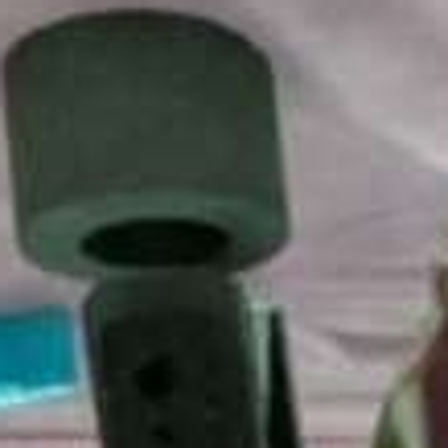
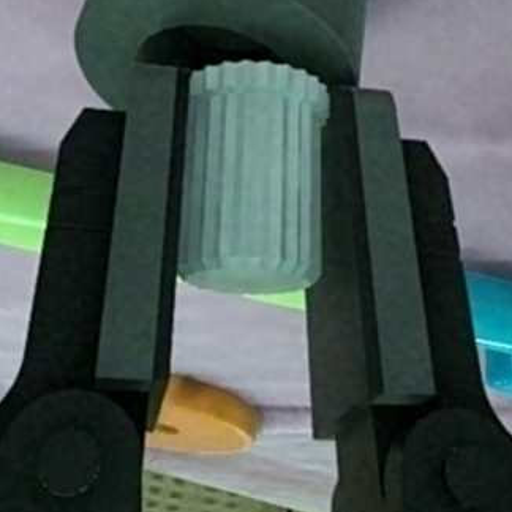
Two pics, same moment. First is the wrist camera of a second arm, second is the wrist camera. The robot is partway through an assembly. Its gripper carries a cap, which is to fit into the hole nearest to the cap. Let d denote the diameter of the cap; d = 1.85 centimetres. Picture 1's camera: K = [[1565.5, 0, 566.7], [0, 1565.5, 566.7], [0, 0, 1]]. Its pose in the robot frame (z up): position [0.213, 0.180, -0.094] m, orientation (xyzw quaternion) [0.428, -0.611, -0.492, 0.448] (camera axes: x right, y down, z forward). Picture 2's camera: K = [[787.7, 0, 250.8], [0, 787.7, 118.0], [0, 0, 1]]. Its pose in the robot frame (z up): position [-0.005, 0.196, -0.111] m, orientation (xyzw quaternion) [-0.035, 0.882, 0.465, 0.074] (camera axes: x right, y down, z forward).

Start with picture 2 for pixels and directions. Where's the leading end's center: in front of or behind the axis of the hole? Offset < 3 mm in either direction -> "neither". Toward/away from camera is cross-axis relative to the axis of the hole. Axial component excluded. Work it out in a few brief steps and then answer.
Picture 2: leading end at [253, 95], hole at [213, 78]
Picture 1: leading end at [212, 285], hole at [157, 244]
Let g be the gap along the axis, d the offset away from picture 2's camera, and s the offset to the right in picture 2
s ≈ 5.5 mm
In picture 2 it looks 0.8 mm out along the axis: 0.81 g + 0.59 d - 0.02 s = 0.8
In picture 1 it looks 7.4 mm across the axis (right is positive): -0.95 d + 0.3 s = 7.4
Solving: g = 5.5 mm, d = -6.1 mm
Answer: in front
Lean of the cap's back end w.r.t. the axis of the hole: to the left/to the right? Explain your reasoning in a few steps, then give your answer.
Leading end at [253, 95]
20 mm back along its center line: [248, 253]
If it were straight, that would be at [224, 240]
The difference has a component of 27.5 px to the right
At about 8.9 px/mm, that's 27.5 / 8.9 = 3.1 mm
Its back end leans asin(3.1 / 20) = 9° that way, so its leading end points to the left
Answer: right
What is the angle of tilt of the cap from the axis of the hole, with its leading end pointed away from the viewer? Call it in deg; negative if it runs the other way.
-10
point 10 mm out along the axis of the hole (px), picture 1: [163, 310]
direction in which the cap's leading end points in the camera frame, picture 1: [0.03, -1.00, -0.05]
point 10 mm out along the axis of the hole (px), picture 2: [198, 140]
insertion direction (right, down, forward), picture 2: [0.16, -0.81, 0.56]
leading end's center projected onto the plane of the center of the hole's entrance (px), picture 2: [260, 60]
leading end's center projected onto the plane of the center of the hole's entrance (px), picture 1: [209, 249]
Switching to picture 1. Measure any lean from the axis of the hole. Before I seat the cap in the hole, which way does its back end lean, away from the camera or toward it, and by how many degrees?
Away from the camera, by 11 degrees.
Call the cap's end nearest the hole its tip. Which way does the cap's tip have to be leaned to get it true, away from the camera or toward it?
Away
